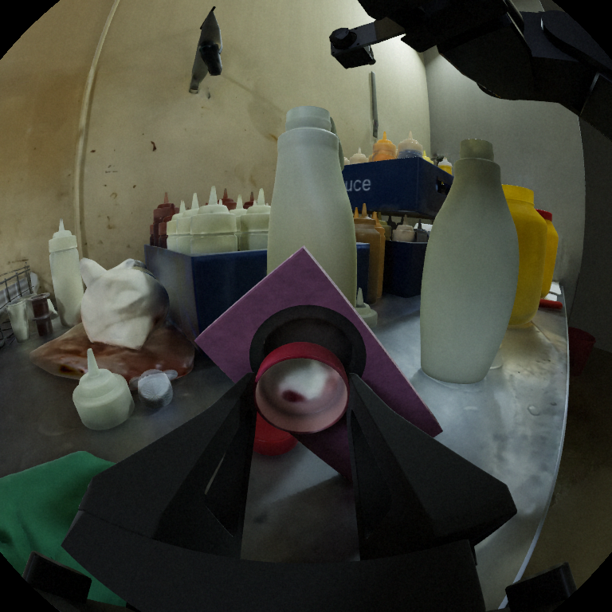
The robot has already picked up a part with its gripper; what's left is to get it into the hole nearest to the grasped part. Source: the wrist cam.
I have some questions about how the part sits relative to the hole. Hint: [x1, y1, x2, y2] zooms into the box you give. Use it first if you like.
[200, 270, 410, 480]
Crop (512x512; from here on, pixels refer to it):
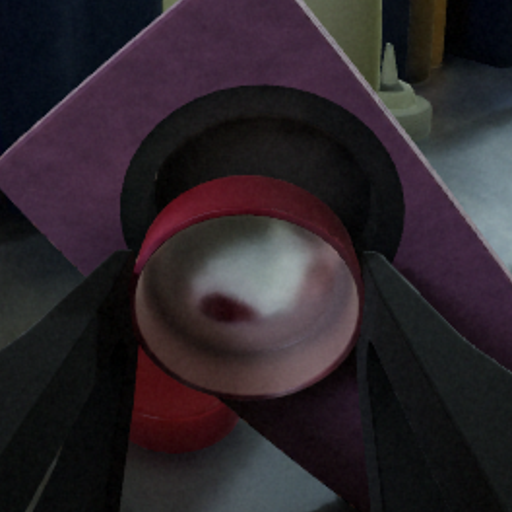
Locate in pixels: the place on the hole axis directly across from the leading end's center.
[261, 223]
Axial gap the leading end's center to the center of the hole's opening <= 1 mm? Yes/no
Yes
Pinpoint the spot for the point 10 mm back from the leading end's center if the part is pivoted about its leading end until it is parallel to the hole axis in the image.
[245, 300]
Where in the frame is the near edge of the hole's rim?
[268, 113]
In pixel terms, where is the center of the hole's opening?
[261, 223]
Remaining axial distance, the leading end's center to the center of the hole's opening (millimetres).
0.2 mm
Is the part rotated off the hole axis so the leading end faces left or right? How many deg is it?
Left, 1°
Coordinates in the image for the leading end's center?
[247, 267]
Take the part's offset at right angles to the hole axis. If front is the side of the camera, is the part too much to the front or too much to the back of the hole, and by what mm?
Too much to the back, 9.1 mm.
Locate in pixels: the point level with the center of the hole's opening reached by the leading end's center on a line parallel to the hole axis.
[247, 266]
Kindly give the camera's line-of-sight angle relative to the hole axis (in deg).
29°
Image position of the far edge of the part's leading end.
[243, 348]
